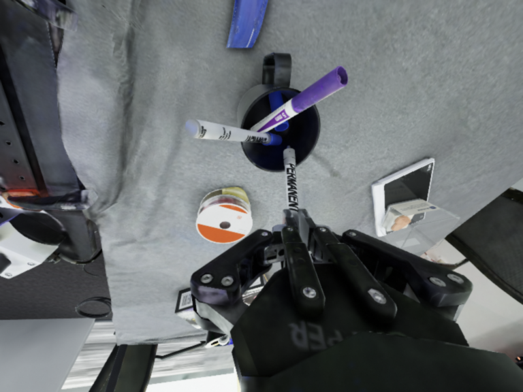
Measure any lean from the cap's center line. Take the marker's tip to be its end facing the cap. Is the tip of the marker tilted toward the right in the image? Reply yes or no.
yes
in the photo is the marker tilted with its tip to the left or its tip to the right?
right
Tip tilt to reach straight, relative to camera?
10° toward the camera.
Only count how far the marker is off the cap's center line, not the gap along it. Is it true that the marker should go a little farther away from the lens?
No
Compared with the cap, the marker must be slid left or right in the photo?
Left
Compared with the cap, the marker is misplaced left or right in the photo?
Right
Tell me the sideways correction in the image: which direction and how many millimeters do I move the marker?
Left, 3.1 mm
